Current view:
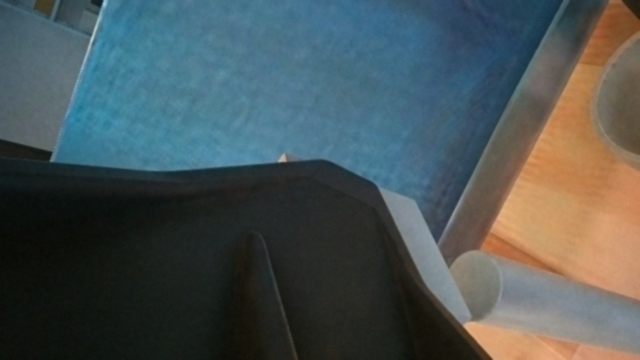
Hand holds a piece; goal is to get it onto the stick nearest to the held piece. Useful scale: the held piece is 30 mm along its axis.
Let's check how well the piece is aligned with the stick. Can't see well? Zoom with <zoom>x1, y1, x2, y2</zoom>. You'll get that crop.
<zoom>270, 60, 570, 360</zoom>
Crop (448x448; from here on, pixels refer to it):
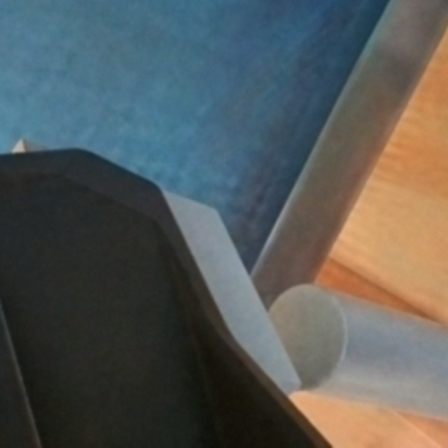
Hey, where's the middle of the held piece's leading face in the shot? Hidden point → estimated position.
(184, 355)
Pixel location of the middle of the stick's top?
(300, 335)
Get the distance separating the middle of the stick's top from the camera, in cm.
10.7 cm
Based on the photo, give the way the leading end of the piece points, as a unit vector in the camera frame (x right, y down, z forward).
[0.83, 0.29, 0.47]
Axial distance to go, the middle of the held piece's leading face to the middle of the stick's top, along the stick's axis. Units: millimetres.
18.1 mm
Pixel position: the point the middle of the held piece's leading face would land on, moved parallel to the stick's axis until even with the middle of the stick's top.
(280, 375)
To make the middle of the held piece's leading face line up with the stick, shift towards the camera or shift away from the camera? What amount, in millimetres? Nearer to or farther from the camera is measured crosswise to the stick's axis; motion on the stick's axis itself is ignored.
Towards, 2.4 mm
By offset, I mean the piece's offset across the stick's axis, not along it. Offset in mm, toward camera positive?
-2.4 mm
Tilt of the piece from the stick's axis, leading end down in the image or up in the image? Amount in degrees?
Down, 1°
